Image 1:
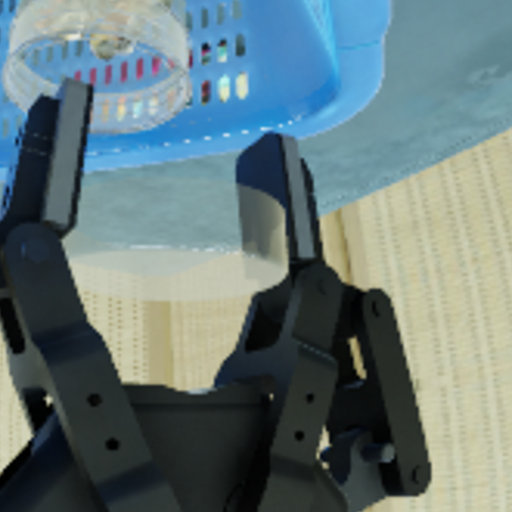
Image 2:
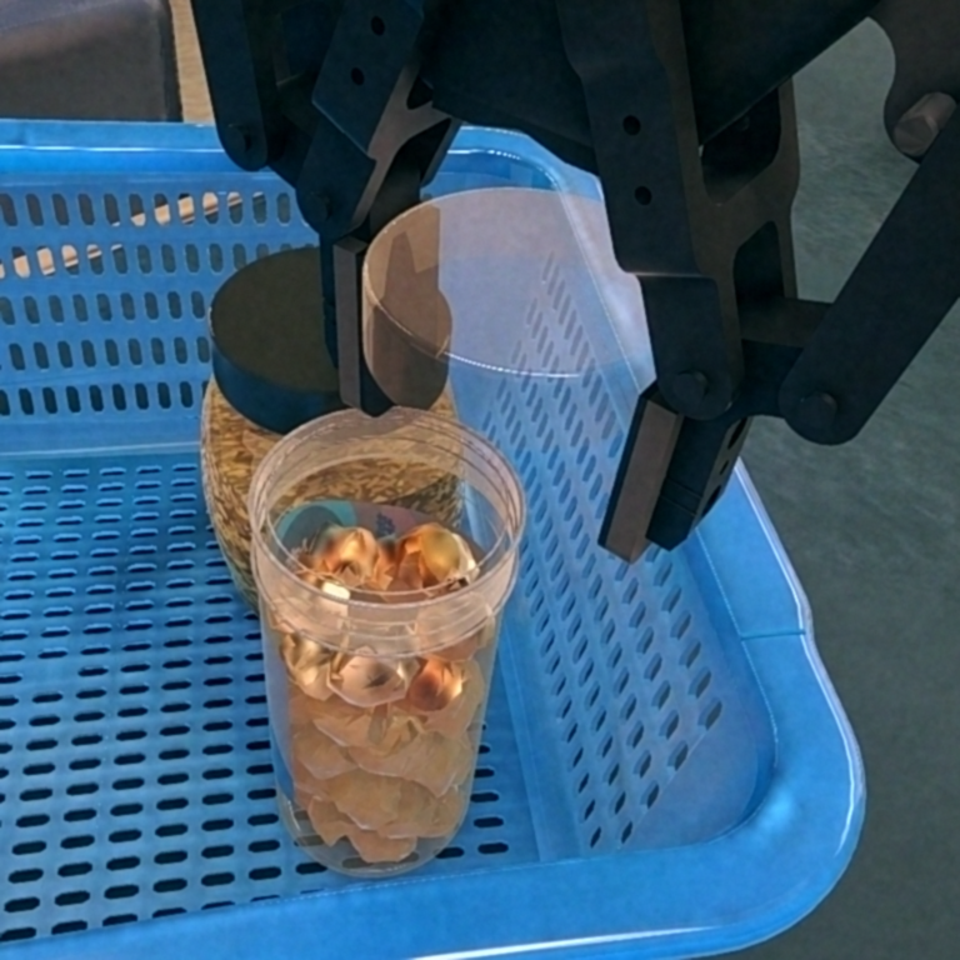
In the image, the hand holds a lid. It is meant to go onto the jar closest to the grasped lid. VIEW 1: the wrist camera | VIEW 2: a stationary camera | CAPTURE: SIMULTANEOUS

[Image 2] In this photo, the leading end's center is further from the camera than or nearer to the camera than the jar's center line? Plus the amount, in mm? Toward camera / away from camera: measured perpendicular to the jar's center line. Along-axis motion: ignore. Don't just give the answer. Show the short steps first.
Image 2: leading end at [521, 343], jar at [388, 497]
Image 1: leading end at [171, 221], jar at [95, 90]
Let g be the gap along the axis, d the offset away from image 2's camera, and s the offset to the right in image 2
s ≈ 21.5 mm
In image 2 it looks 27.8 mm out along the axis: 0.69 g + 0.73 d - 0.05 s = 27.8
In image 1 it looks 30.5 mm out along the axis: 0.85 g - 0.51 d - 0.14 s = 30.5
Solving: g = 40.3 mm, d = 1.5 mm
So: 1.5 mm further
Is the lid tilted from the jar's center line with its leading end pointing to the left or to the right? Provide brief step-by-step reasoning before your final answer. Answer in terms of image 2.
Leading end at [521, 343]
10 mm back along its center line: [526, 295]
If it were straight, that would be at [528, 296]
The difference has a component of 1.8 px to the left
At about 5.99 px/mm, that's 1.8 / 5.99 = 0.3 mm
Its back end leans asin(0.3 / 10) = 2° that way, so its leading end points to the right
So: Right
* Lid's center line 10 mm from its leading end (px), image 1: [170, 260]
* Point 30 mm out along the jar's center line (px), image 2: [394, 382]
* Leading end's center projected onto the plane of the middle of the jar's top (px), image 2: [497, 502]
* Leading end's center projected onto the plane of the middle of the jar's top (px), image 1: [169, 82]
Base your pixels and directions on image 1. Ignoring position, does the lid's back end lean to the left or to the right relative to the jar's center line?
Left
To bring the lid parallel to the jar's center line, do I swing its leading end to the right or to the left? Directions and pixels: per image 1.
Left
